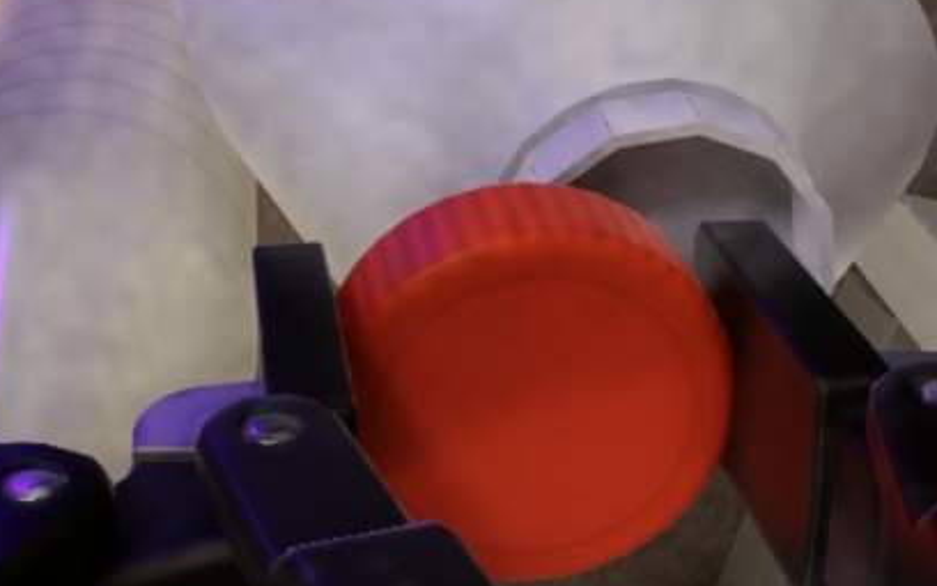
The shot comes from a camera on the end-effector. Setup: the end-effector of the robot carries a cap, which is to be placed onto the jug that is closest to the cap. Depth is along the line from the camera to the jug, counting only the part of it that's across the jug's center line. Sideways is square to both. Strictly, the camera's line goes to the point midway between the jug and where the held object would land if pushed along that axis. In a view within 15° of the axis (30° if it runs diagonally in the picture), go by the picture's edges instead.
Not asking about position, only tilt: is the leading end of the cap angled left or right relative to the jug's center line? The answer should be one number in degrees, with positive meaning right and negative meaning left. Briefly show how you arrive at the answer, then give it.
Leading end at (510, 352)
10 mm back along its center line: (528, 403)
If it were straight, that would be at (525, 403)
The difference has a component of 2.7 px right
At about 10.3 px/mm, that's 2.7 / 10.3 = 0.3 mm
Its rear end leans asin(0.3 / 10) = 2° that way, so its leading end points left
Answer: -2
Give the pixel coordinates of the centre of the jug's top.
(669, 274)
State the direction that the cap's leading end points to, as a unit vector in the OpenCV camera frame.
[0.00, -0.40, 0.92]
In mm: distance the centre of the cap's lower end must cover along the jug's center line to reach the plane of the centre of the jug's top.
4.5 mm
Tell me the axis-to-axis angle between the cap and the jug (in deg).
2
